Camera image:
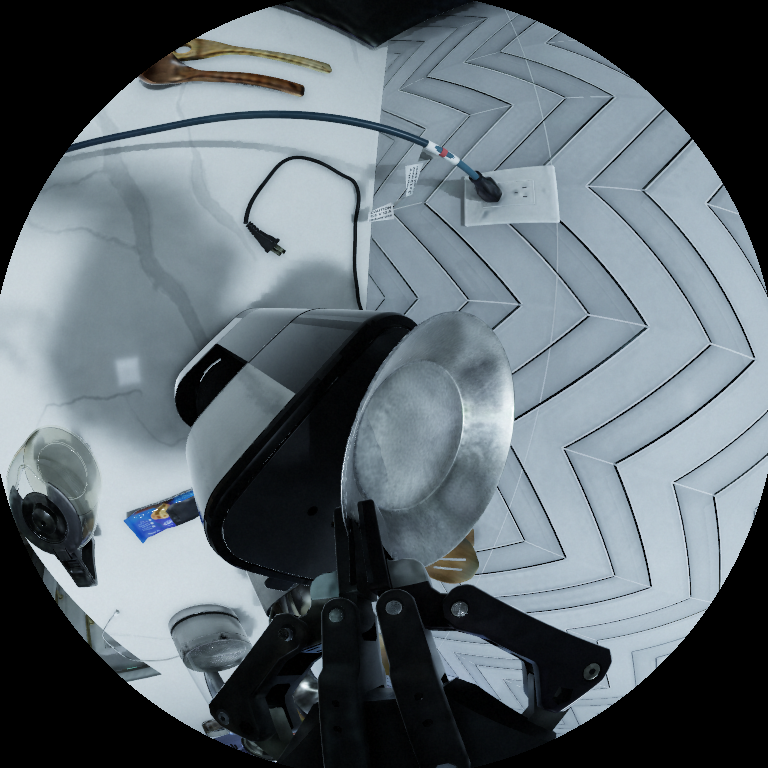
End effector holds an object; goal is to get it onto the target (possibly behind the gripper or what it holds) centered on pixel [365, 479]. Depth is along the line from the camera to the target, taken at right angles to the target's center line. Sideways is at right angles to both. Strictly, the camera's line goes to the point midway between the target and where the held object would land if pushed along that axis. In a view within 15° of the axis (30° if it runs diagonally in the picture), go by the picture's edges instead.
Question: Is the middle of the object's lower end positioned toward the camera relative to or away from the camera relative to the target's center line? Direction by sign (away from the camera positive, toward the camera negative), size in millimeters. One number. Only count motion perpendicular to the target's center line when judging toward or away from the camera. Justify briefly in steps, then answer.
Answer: Leading end at (416, 438), target at (365, 479)
Gap along the axis ≈ 15.8 mm
Pushed straight on, it lands at (395, 429)
Its miss has a component of 2.1 px away from the camera
Scale that way ≈ 1.03 px/mm
Offset = 2.1 / 1.03 = 2.0 mm
Answer: 2.0
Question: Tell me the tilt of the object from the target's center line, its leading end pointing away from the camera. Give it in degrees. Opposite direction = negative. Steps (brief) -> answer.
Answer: Leading end at (416, 438)
30 mm back along its center line: (462, 451)
If it were straight, that would be at (463, 457)
The difference has a component of 2.9 px toward the camera
At about 0.76 px/mm, that's 2.9 / 0.76 = 3.8 mm
Its back end leans asin(3.8 / 30) = 7° that way, so its leading end points away from the camera
Answer: 7
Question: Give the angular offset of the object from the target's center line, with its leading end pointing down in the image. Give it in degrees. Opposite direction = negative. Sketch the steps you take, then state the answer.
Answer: Leading end at (416, 438)
30 mm back along its center line: (462, 451)
If it were straight, that would be at (463, 457)
The difference has a component of 4.8 px up in the image
At about 2.0 px/mm, that's 4.8 / 2.0 = 2.4 mm
Its back end leans asin(2.4 / 30) = 5° that way, so its leading end points down in the image
Answer: 5
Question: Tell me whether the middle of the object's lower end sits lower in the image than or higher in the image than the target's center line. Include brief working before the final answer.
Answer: Leading end at (416, 438), target at (365, 479)
Gap along the axis ≈ 15.8 mm
Pushed straight on, it lands at (395, 429)
Its miss has a component of 58.1 px up in the image
Scale that way ≈ 1.7 px/mm
Offset = 58.1 / 1.7 = 34.2 mm
Answer: higher
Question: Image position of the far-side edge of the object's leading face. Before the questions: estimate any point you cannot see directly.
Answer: (450, 461)
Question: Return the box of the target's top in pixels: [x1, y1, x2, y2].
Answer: [187, 297, 456, 589]
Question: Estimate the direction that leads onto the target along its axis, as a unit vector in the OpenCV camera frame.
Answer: [-0.71, -0.22, 0.67]
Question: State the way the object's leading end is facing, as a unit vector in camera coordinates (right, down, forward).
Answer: [-0.67, -0.09, 0.73]
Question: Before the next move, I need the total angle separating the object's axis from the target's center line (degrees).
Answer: 9°
